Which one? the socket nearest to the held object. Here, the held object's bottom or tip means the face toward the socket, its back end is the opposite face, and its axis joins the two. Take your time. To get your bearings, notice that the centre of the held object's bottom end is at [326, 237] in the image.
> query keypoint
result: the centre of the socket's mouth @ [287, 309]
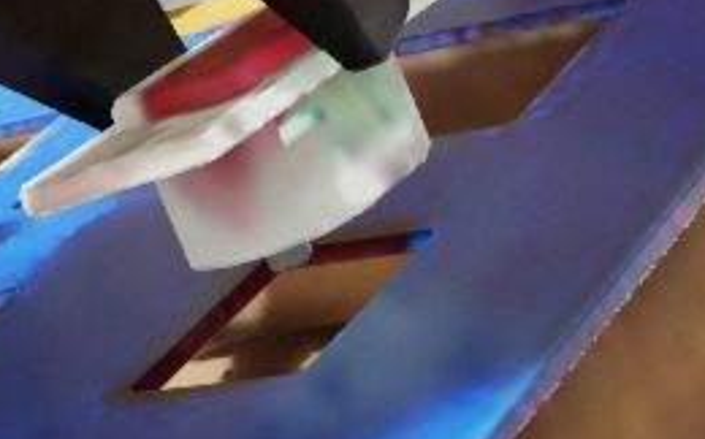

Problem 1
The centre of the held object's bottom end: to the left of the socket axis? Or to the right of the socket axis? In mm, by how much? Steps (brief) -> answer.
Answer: Bottom at [326, 237], socket at [287, 309]
Gap along the axis ≈ 5.6 mm
Pushed straight in, it lands at [344, 287]
Its miss has a component of 61.6 px to the right
Scale that way ≈ 10.11 px/mm
Offset = 61.6 / 10.11 = 6.1 mm
=> 6.1 mm right
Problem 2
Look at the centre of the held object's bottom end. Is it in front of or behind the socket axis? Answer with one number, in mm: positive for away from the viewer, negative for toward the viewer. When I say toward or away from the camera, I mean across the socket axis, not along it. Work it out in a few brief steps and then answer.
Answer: Bottom at [326, 237], socket at [287, 309]
Gap along the axis ≈ 5.6 mm
Pushed straight in, it lands at [344, 287]
Its miss has a component of 1.6 px away from the viewer
Scale that way ≈ 3.13 px/mm
Offset = 1.6 / 3.13 = 0.5 mm
=> +0.5
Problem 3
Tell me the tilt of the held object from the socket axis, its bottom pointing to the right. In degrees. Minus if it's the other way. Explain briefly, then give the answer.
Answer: Bottom at [326, 237]
20 mm back along its center line: [246, 52]
If it were straight, that would be at [261, 50]
The difference has a component of 14.5 px to the left
At about 10.35 px/mm, that's 14.5 / 10.35 = 1.4 mm
Its back end leans asin(1.4 / 20) = 4° that way, so its bottom points to the right
=> +4
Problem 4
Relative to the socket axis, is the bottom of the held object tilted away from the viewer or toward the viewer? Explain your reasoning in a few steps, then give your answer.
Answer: Bottom at [326, 237]
20 mm back along its center line: [246, 52]
If it were straight, that would be at [261, 50]
The difference has a component of 5.0 px away from the viewer
At about 2.35 px/mm, that's 5.0 / 2.35 = 2.1 mm
Its back end leans asin(2.1 / 20) = 6° that way, so its bottom points toward the viewer
=> toward
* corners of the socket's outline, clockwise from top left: [126, 394], [274, 254], [441, 228], [301, 372]
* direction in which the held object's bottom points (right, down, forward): [0.41, 0.89, 0.19]
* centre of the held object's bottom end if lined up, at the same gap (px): [268, 259]
